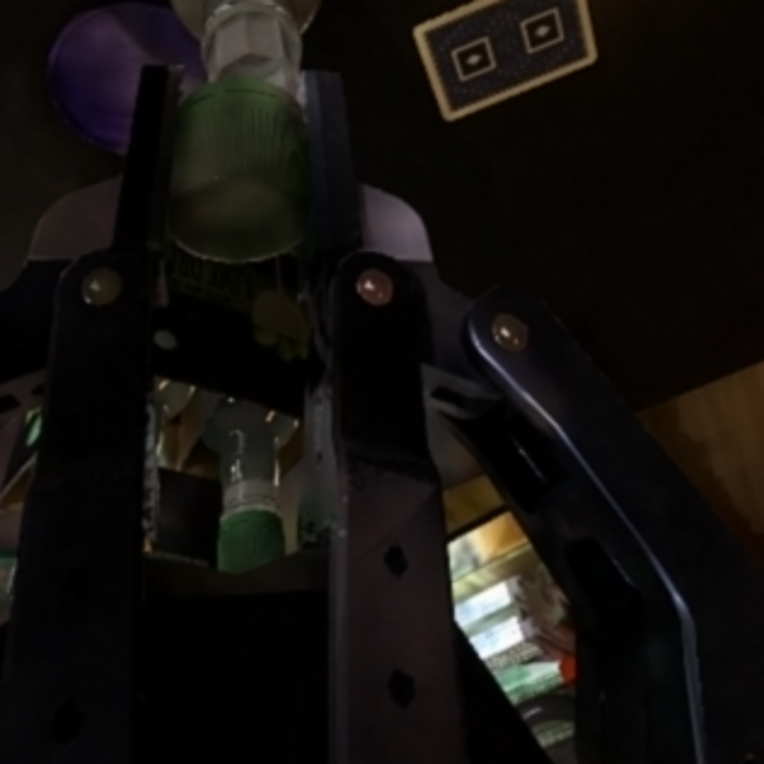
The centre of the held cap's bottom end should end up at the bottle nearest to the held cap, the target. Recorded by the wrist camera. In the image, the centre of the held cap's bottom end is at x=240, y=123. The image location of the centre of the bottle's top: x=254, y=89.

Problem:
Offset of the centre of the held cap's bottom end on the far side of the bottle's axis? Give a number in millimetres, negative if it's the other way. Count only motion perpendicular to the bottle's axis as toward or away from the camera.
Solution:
0
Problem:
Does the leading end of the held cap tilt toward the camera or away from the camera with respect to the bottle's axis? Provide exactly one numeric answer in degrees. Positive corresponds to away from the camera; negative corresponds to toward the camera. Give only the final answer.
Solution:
-15
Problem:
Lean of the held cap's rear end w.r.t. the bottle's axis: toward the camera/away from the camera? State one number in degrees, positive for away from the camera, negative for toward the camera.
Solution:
15
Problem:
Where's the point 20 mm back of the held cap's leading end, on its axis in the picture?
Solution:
x=240, y=210
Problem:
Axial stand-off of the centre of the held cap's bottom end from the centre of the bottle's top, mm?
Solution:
13 mm
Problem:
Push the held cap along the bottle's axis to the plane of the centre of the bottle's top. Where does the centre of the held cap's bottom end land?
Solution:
x=239, y=91
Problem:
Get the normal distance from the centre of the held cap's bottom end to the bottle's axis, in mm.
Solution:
3 mm
